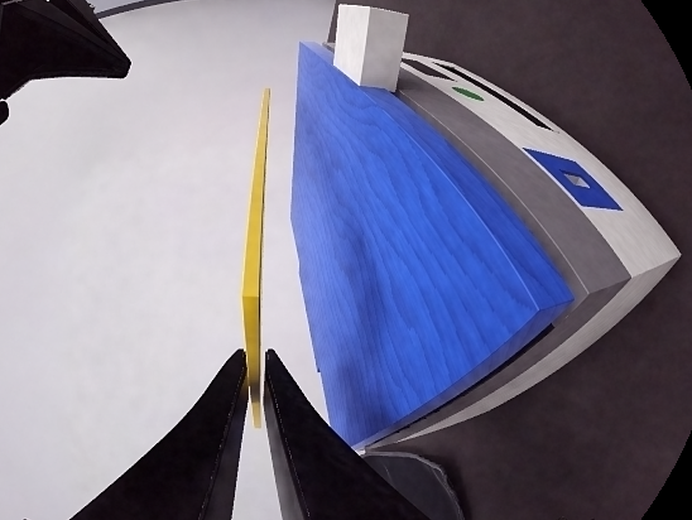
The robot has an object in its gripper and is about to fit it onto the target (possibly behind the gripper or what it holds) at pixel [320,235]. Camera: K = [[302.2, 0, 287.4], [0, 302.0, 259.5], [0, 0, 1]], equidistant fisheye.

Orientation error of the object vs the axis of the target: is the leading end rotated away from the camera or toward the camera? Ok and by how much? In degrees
1.9° toward
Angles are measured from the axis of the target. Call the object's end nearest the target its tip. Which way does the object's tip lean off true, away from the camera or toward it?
Toward
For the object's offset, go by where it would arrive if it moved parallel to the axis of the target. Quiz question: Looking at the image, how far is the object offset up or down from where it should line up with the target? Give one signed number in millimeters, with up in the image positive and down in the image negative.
-1.7 mm
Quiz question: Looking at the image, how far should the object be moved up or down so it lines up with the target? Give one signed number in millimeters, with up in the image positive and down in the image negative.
+1.7 mm
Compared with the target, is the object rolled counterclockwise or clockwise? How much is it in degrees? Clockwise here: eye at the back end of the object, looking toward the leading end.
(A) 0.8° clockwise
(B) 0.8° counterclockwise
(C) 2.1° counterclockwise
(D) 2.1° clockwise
C
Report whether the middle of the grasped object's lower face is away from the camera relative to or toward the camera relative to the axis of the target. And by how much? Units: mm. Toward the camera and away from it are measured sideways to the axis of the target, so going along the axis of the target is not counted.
Unclear from this view: probably between 10.0 mm toward and 2.0 mm away. A closer look or another angle would help.
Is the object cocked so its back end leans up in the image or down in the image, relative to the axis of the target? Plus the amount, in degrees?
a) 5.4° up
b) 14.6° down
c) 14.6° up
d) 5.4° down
a
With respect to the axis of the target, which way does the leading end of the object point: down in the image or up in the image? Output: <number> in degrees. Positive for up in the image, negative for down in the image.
-5.4
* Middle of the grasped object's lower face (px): (263, 242)
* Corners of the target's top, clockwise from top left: (299, 40), (542, 311), (332, 456), (289, 226)
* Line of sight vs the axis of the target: 77.5°
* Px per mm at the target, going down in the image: 2.1
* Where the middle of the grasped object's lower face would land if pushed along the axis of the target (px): (320, 239)
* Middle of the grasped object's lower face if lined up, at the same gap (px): (262, 238)
